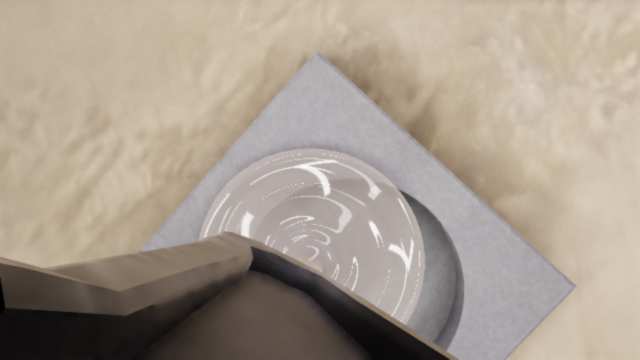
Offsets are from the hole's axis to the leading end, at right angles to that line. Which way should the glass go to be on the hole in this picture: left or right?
right
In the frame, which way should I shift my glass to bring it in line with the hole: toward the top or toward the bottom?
bottom
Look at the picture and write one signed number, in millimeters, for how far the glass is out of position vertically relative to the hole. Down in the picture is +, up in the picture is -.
-10 mm
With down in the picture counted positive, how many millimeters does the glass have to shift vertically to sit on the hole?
10 mm
